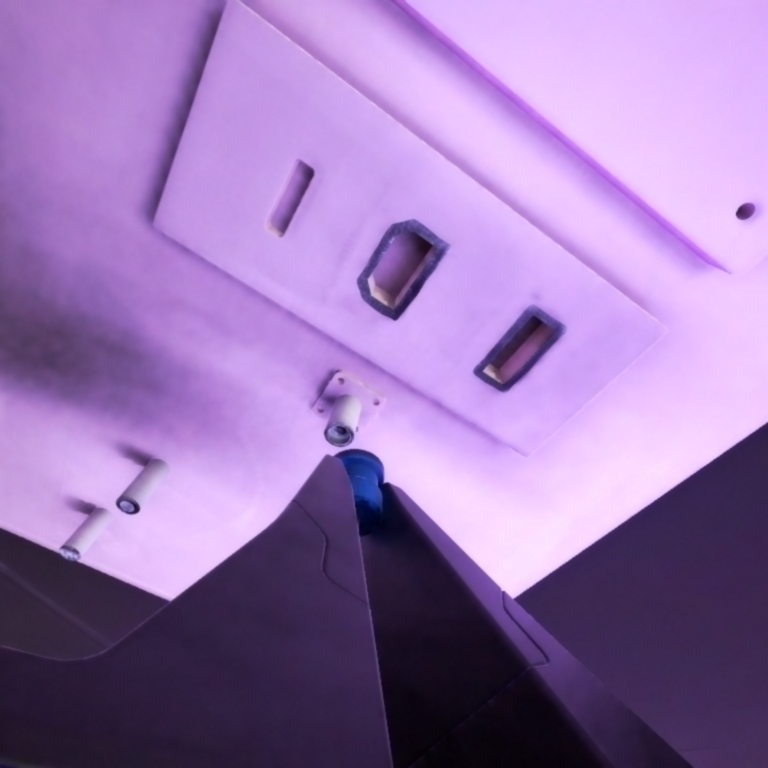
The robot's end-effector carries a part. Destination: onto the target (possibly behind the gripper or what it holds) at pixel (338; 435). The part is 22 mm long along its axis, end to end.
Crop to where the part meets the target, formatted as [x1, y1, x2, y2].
[320, 400, 480, 560]
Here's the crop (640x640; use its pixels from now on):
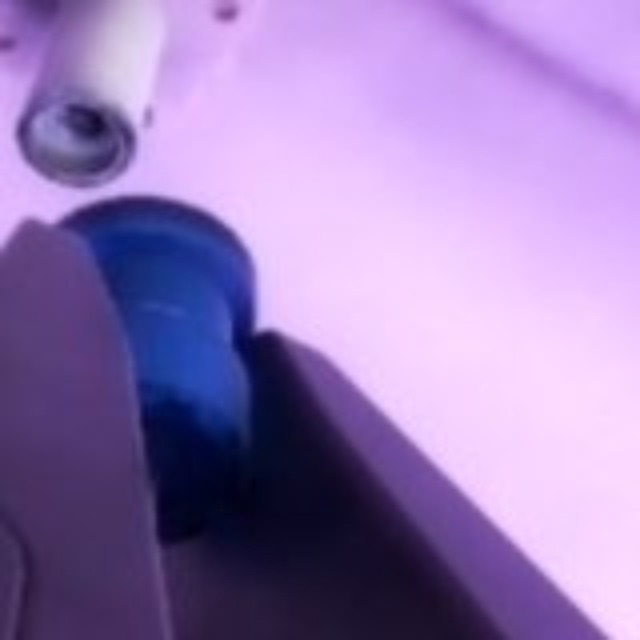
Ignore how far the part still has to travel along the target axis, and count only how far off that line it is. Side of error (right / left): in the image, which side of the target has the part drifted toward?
Right
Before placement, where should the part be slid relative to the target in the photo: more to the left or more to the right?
It should be slid more to the left.
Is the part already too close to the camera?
Yes
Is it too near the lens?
Yes
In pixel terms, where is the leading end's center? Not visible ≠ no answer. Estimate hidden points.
(142, 280)
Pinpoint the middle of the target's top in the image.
(74, 142)
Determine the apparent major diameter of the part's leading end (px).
232 px
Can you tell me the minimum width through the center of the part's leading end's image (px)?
175 px
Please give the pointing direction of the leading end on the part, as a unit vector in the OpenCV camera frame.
[0.00, -0.51, 0.86]
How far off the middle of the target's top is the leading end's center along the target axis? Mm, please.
16.1 mm
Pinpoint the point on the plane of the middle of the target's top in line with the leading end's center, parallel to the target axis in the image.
(177, 121)
